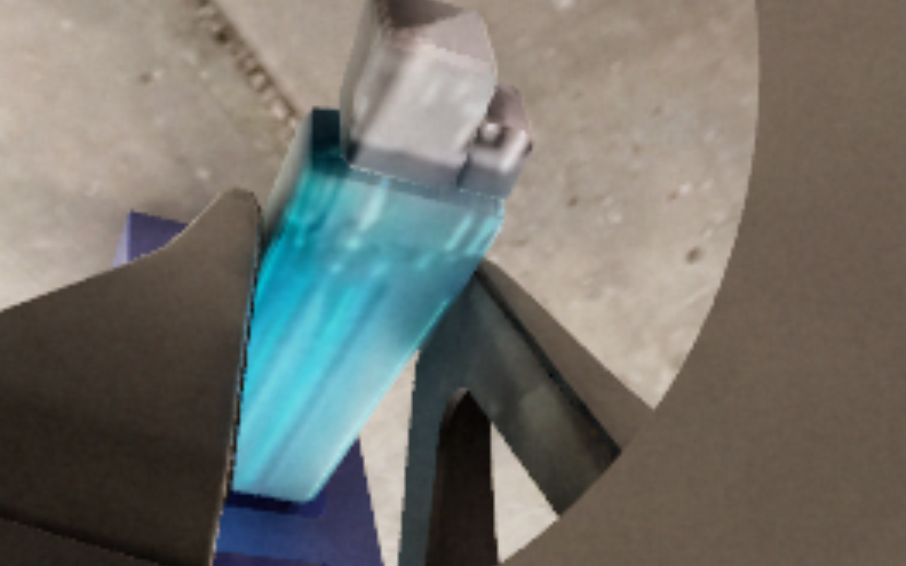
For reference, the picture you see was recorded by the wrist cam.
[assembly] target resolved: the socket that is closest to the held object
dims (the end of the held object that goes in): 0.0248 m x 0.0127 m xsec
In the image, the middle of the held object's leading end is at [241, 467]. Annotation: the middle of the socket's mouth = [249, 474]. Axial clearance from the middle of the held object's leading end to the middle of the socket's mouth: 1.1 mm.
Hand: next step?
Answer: Swing the held object's rear end 8.6 degrees to the far side, pivoting on its leading end. Roll it 2.1 degrees counterclockwise, as seen from its rear end. Move the held object 1.6 mm right and 0.5 mm to the far side. Then guide it straight in.

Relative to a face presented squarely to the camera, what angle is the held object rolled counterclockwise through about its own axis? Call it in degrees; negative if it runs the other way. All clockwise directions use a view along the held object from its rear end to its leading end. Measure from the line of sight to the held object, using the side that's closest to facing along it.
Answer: 21.1

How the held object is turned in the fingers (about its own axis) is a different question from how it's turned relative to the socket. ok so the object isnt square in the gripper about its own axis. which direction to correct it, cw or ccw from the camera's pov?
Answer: cw

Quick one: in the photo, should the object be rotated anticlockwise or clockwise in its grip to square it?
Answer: It should be rotated clockwise in its grip.

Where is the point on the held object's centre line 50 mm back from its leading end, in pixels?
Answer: [347, 250]

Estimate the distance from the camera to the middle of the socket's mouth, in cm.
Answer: 15.6 cm

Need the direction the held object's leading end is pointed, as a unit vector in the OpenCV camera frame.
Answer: [-0.30, 0.65, 0.70]

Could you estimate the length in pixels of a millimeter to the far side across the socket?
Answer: 4.7

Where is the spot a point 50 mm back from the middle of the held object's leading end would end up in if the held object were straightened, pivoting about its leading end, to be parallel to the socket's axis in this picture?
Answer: [364, 219]

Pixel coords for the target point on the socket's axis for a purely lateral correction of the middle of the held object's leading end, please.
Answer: [251, 470]

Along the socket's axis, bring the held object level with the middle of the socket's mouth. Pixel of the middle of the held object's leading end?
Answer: [239, 471]
